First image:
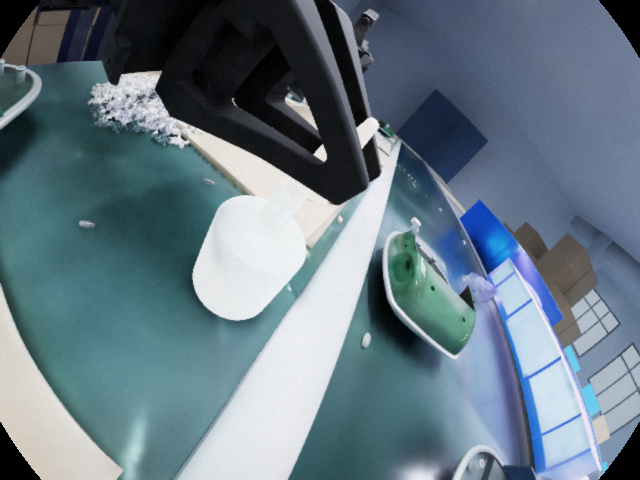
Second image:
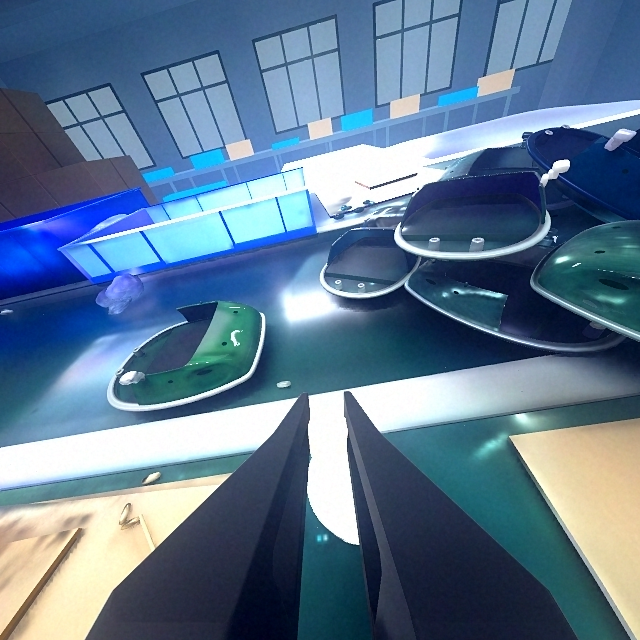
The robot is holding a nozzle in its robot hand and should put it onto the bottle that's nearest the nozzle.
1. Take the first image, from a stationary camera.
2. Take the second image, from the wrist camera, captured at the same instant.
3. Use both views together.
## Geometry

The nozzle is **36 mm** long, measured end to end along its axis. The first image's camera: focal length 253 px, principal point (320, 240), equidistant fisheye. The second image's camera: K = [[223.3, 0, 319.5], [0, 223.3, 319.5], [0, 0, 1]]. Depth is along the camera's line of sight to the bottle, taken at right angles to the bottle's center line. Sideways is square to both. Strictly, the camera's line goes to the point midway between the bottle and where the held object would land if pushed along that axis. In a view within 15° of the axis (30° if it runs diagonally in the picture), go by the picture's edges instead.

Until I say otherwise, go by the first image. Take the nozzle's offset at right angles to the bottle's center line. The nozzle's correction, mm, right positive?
-5.6 mm
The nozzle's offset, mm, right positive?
5.6 mm
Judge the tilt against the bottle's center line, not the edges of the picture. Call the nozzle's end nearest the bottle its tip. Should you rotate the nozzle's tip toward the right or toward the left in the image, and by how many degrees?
Toward the right, 4°
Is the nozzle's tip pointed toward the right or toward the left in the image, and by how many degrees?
Toward the left, 4°
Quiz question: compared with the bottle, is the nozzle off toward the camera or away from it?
Away from it
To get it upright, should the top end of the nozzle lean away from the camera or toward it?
away
